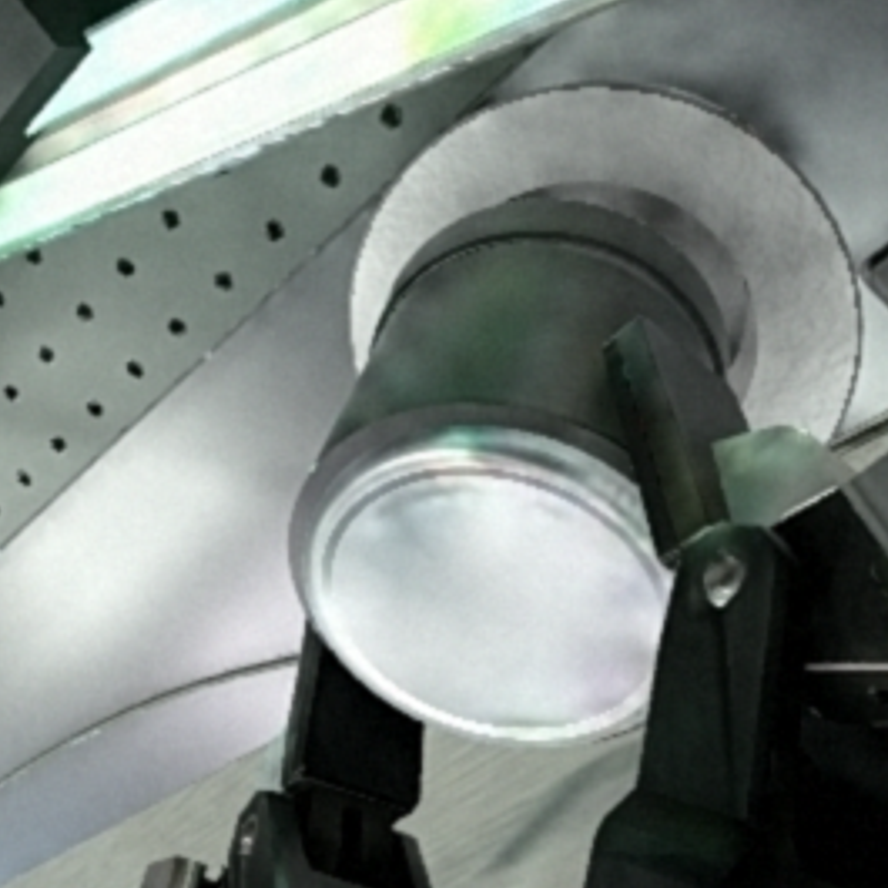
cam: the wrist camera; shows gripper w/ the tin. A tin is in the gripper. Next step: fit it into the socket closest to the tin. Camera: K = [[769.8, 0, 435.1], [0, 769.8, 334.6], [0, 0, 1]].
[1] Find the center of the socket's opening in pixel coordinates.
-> [582, 346]

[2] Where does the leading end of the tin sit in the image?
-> [546, 365]

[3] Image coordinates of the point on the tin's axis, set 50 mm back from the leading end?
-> [515, 510]

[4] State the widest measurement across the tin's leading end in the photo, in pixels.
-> 350 px

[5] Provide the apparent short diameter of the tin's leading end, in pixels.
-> 305 px

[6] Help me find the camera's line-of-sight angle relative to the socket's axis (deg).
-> 20°

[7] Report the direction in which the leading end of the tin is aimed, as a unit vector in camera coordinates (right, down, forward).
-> [0.22, -0.43, 0.87]

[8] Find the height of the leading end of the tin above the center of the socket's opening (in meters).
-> 0.0186 m

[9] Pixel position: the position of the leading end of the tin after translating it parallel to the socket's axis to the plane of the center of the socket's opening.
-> [557, 338]

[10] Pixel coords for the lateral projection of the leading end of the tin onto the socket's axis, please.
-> [573, 375]

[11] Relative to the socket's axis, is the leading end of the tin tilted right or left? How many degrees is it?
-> Left, 4°

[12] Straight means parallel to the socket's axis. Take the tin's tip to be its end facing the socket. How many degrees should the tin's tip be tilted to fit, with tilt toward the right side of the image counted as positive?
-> 4°

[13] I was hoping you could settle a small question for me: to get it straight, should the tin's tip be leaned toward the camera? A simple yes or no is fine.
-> No

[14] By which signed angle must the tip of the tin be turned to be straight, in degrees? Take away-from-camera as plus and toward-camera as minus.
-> +6°
